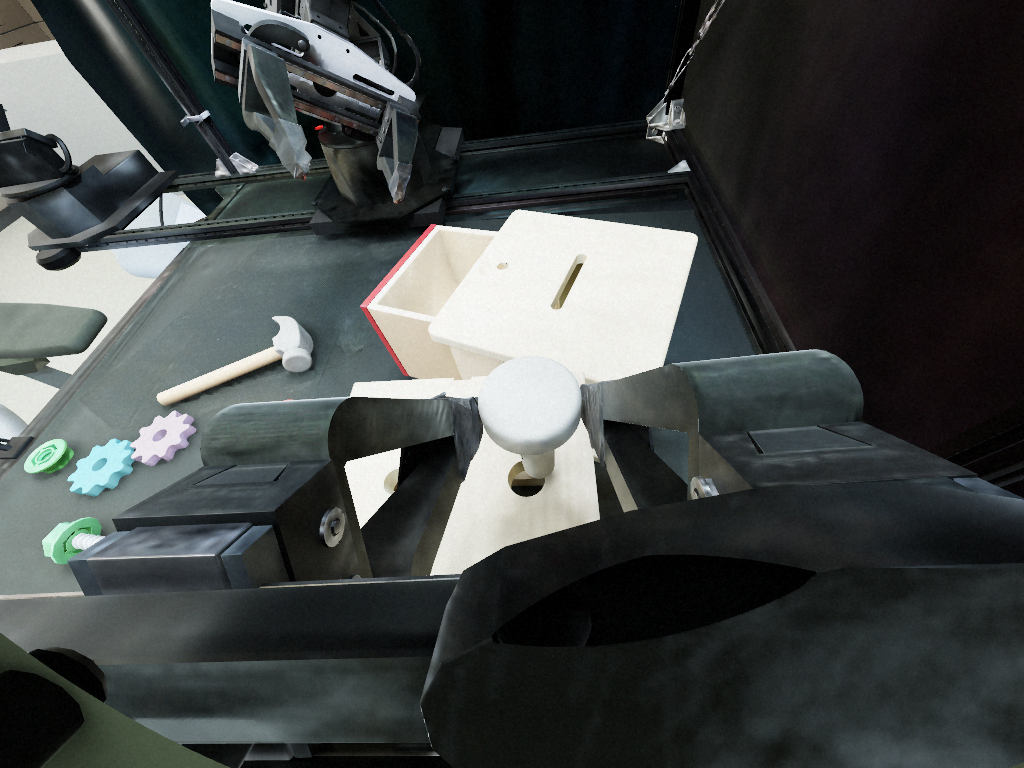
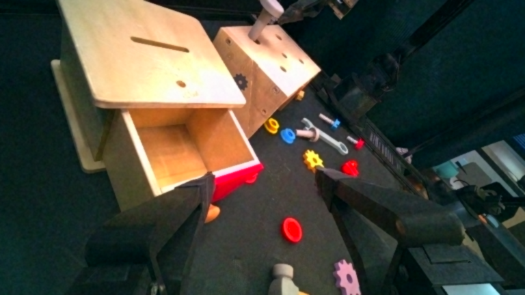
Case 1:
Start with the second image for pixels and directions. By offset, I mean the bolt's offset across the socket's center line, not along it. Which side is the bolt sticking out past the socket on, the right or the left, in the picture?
left

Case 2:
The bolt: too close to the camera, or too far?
Too close

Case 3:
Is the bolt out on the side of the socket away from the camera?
No
